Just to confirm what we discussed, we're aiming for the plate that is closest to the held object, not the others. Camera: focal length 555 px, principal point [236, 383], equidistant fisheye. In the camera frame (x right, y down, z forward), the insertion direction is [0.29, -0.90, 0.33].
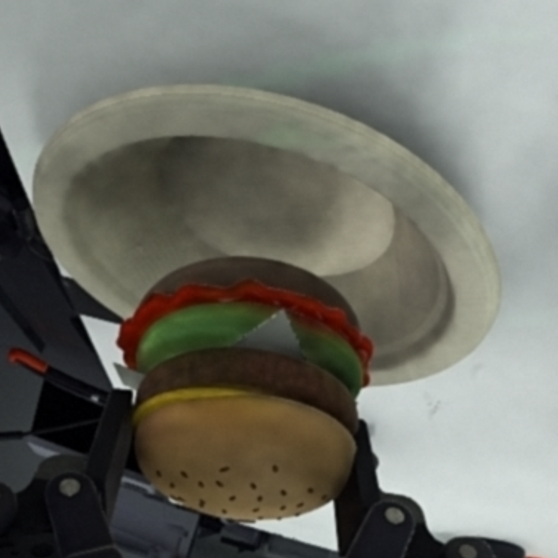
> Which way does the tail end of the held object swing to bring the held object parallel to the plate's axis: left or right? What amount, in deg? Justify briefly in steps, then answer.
Leading end at [248, 325]
50 mm back along its center line: [233, 463]
If it were straight, that would be at [202, 465]
The difference has a component of 27.1 px right
At about 3.33 px/mm, that's 27.1 / 3.33 = 8.1 mm
Its tail end leans asin(8.1 / 50) = 9° that way, so its leading end points left
=> Left, 9°
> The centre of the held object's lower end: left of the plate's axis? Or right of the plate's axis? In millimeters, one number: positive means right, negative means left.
2.5
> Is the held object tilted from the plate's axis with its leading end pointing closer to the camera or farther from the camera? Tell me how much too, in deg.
Farther, 11°
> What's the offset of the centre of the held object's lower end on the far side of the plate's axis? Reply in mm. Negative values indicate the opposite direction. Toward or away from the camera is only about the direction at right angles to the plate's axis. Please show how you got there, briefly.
Leading end at [248, 325], plate at [254, 283]
Gap along the axis ≈ 11.5 mm
Pushed straight in, it lands at [258, 297]
Its miss has a component of 11.6 px farther from the camera
Scale that way ≈ 1.43 px/mm
Offset = 11.6 / 1.43 = 8.1 mm
=> 8.1
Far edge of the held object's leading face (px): [234, 378]
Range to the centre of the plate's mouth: 18.5 cm
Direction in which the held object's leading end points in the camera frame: [0.10, -0.86, 0.50]
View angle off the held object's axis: 54°
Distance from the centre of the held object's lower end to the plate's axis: 8.5 mm
